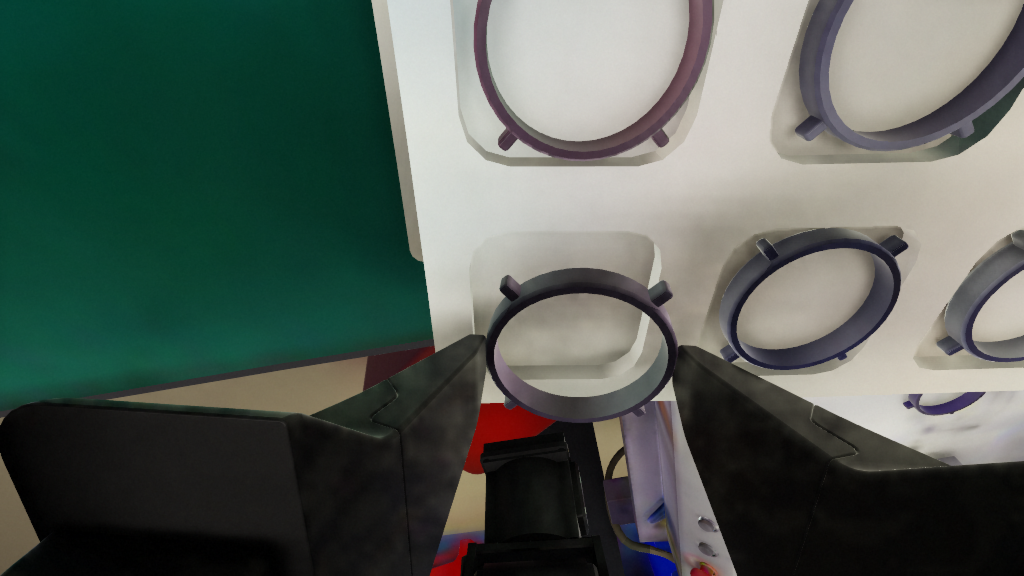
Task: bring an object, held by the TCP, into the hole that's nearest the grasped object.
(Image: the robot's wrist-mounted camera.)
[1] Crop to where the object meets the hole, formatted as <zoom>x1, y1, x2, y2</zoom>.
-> <zoom>390, 80, 790, 480</zoom>
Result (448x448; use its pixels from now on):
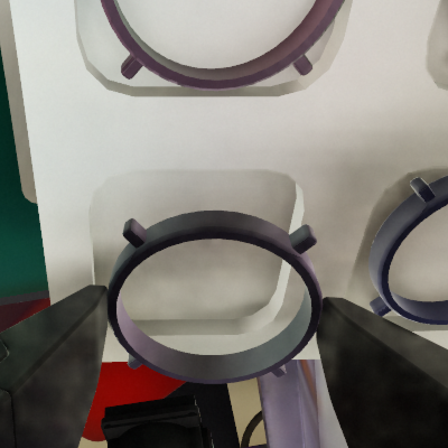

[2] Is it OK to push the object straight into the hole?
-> No. Swing the object's rear end 6° right, pivoting on its leading end. Shift the object 2.7 mm left. Then guide it straight in.

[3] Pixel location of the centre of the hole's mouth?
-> [192, 260]

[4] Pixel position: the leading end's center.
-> [210, 293]

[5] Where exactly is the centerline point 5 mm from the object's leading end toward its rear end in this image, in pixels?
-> [211, 308]

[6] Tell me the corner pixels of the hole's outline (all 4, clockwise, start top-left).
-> [85, 167], [315, 167], [275, 334], [94, 336]

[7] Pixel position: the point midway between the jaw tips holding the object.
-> [204, 314]

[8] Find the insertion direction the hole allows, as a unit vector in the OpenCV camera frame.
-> [-0.02, -0.57, 0.82]

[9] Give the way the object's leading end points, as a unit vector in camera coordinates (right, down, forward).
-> [0.08, -0.58, 0.81]

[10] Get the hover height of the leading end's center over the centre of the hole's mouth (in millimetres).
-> 13.2

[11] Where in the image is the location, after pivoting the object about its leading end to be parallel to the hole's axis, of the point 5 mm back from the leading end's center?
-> [213, 308]

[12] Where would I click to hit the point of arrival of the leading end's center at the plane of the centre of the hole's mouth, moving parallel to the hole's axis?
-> [203, 258]
